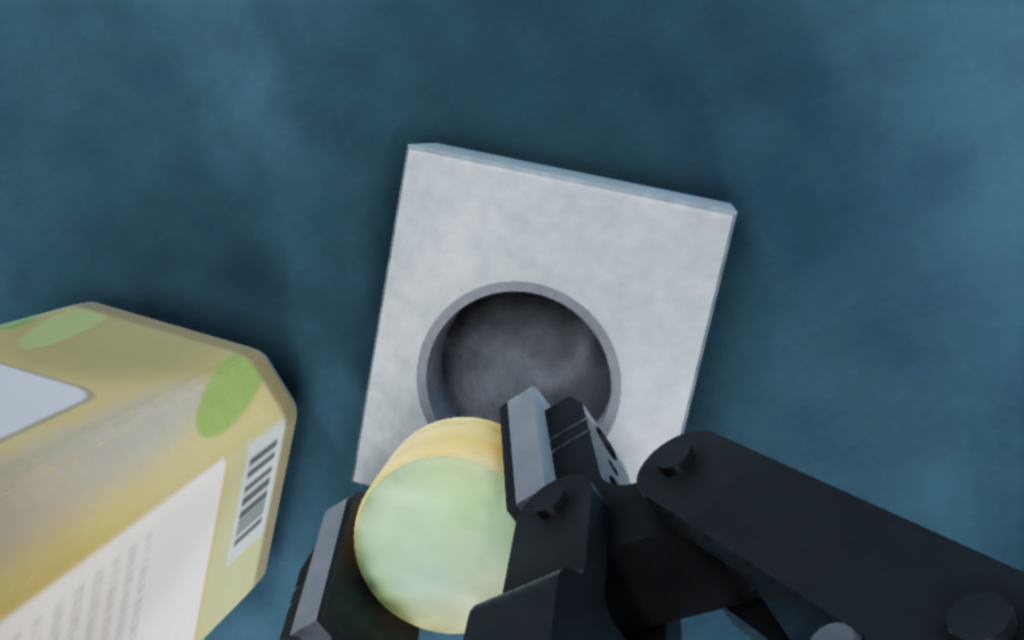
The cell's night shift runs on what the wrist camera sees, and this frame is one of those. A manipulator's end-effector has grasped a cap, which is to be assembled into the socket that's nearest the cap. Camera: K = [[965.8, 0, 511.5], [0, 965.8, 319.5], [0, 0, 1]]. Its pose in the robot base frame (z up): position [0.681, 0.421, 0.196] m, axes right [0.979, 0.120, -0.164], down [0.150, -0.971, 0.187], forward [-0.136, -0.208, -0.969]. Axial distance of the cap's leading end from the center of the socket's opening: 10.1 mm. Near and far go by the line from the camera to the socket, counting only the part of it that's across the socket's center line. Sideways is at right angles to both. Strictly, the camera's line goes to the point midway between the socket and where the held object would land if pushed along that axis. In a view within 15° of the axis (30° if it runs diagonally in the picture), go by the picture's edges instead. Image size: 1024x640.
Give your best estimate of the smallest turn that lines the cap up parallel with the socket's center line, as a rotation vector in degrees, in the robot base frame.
[1, -3, 0]

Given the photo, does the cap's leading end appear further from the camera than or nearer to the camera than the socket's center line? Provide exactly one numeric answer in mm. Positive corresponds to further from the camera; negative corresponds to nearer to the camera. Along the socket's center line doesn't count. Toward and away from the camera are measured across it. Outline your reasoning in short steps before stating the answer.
Leading end at (467, 501), socket at (517, 383)
Gap along the axis ≈ 10.1 mm
Pushed straight in, it lands at (478, 481)
Its miss has a component of 103.8 px further from the camera
Scale that way ≈ 4.96 px/mm
Offset = 103.8 / 4.96 = 20.9 mm
=> 20.9

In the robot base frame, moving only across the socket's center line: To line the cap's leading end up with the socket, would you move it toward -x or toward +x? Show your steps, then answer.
Move to the right ≈ -3.2 mm, along [0.92, -0.38, 0.00]
Move further from the camera ≈ -20.9 mm, along [-0.38, -0.92, 0.00]
x: -3.2 × 0.92 + -20.9 × -0.38 = 5.0 mm
=> +x

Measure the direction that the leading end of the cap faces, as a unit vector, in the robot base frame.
[-0.06, -0.02, -1.00]

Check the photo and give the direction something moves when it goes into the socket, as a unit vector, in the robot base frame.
[0.00, 0.00, -1.00]

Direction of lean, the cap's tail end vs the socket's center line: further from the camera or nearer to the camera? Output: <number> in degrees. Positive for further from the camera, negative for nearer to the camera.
-2

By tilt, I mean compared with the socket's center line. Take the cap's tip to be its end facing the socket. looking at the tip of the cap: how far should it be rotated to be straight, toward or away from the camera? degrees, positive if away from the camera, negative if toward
-2°

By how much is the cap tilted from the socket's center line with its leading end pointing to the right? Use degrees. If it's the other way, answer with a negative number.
-3

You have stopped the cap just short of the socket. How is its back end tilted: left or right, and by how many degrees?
Right, 3°

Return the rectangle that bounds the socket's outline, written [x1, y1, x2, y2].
[426, 291, 610, 472]

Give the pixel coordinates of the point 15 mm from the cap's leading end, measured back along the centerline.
(454, 533)

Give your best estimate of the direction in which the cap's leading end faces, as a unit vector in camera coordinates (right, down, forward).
[0.10, -0.18, 0.98]

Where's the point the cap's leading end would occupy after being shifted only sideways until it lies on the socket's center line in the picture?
(508, 398)

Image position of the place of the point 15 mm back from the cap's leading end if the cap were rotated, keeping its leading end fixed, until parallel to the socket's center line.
(449, 534)
